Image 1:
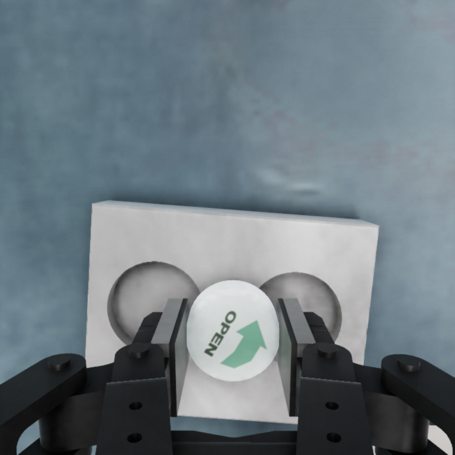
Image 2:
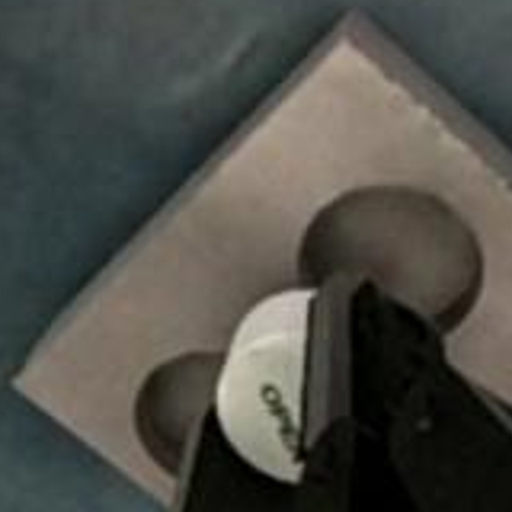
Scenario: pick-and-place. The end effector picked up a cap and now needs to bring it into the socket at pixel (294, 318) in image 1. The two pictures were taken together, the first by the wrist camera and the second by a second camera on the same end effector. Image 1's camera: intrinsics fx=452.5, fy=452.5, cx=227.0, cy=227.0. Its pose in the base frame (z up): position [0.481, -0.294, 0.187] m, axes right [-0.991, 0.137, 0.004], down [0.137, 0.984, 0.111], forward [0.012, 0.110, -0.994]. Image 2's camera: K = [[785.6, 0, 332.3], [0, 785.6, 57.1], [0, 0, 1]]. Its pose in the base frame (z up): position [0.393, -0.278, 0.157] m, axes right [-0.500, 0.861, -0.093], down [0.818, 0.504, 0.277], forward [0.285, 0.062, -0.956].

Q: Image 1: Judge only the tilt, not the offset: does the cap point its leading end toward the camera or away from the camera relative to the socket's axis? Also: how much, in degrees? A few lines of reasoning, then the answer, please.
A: If it were straight, the cap would be seen about 18° from end-on
It's seen about 17° from end-on
Its rear end leans 18 - 17 = 1° toward the camera, so its leading end points away from the camera
So: Away, 1°
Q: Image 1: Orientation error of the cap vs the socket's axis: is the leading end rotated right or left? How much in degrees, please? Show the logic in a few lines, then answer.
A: Leading end at (232, 323)
10 mm back along its center line: (232, 332)
If it were straight, that would be at (233, 333)
The difference has a component of 0.1 px left
At about 2.95 px/mm, that's 0.1 / 2.95 = 0.0 mm
Its rear end leans asin(0.0 / 10) = 0° that way
So: 0°
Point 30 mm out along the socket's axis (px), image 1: (309, 349)
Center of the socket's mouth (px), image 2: (389, 269)
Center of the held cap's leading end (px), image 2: (314, 363)
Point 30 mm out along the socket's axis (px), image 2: (384, 374)
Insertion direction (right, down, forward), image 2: [0.09, -0.28, 0.96]
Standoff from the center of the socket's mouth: 4.7 mm
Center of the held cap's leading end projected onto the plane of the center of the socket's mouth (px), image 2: (317, 347)
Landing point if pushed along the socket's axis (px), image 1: (232, 319)
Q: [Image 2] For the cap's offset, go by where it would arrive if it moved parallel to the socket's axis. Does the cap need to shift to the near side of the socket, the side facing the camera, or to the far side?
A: near
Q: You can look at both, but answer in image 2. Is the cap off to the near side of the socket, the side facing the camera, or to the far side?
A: far
